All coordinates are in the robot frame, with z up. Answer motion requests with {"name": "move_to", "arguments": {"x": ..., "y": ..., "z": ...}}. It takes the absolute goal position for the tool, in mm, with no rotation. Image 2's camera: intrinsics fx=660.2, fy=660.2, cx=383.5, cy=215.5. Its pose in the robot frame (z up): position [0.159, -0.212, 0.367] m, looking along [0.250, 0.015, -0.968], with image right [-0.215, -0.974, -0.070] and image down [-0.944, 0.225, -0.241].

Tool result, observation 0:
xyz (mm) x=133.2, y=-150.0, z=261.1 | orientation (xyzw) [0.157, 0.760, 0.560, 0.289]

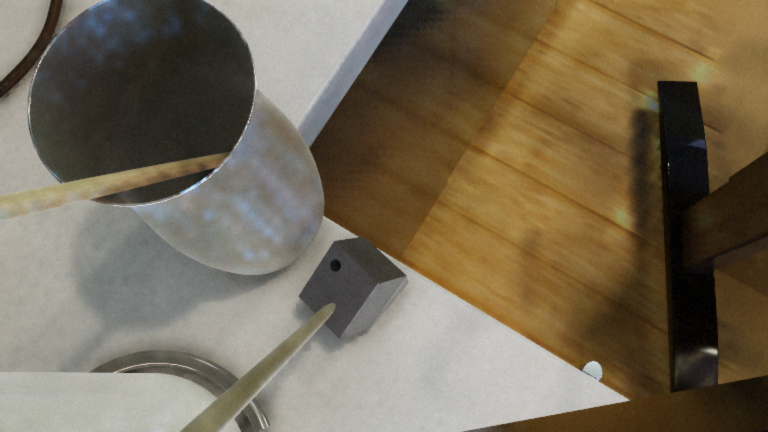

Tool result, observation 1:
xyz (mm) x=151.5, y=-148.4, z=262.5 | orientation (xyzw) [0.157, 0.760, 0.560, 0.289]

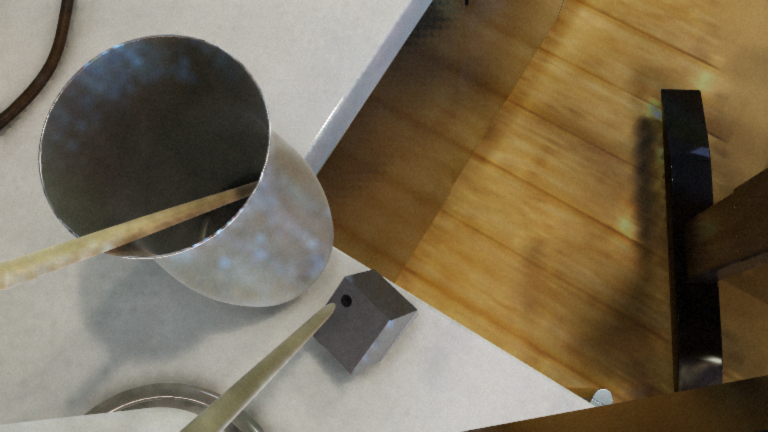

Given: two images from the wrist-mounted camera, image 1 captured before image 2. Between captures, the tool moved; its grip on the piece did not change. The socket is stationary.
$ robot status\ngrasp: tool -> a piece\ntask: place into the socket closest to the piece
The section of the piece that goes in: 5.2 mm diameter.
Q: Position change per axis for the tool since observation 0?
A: x=18.3, y=1.6, z=1.4

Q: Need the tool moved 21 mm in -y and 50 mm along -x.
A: {"name": "move_to", "arguments": {"x": 101.5, "y": -169.4, "z": 262.5}}

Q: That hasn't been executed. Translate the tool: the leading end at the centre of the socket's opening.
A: {"name": "move_to", "arguments": {"x": 153.6, "y": -153.9, "z": 251.6}}
